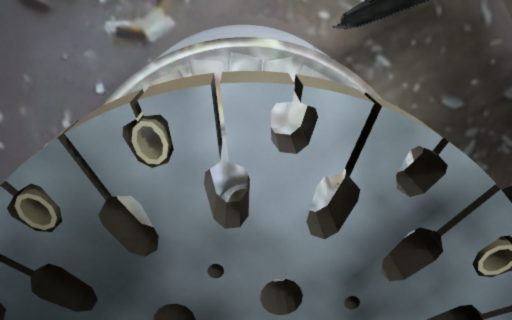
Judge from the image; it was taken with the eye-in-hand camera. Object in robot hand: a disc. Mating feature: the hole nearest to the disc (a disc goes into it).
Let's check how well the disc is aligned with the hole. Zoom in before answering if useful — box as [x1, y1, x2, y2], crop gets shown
[150, 130, 310, 290]
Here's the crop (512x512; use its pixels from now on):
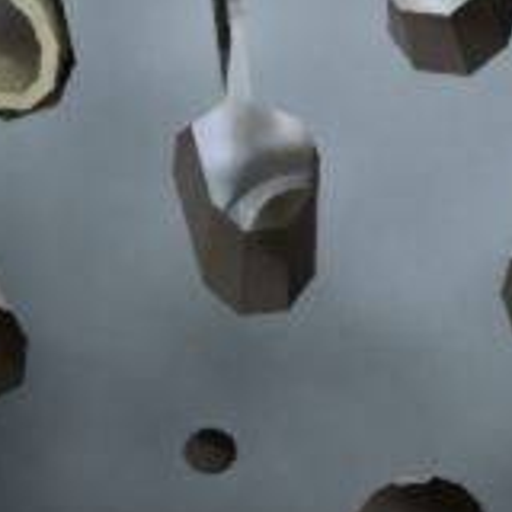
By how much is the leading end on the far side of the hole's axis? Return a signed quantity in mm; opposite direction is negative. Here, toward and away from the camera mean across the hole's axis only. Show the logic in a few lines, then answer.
Leading end at x=304, y=238, hole at x=306, y=269
Gap along the axis ≈ 2.6 mm
Pushed straight in, it lands at x=304, y=229
Its miss has a component of 39.6 px nearer to the camera
Scale that way ≈ 7.73 px/mm
Offset = 39.6 / 7.73 = 5.1 mm
=> -5.1
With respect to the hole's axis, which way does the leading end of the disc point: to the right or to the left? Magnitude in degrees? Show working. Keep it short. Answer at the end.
Leading end at x=304, y=238
50 mm back along its center line: x=311, y=471
If it were straight, that would be at x=310, y=461
The difference has a component of 1.1 px to the right
At about 11.38 px/mm, that's 1.1 / 11.38 = 0.1 mm
Its tail end leans asin(0.1 / 50) = 0° that way
=> 0°
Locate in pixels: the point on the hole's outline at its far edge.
x=308, y=364
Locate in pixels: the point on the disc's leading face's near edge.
x=303, y=186
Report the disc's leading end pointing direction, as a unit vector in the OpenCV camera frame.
[-0.03, -0.33, 0.94]
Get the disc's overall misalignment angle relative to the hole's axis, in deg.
1
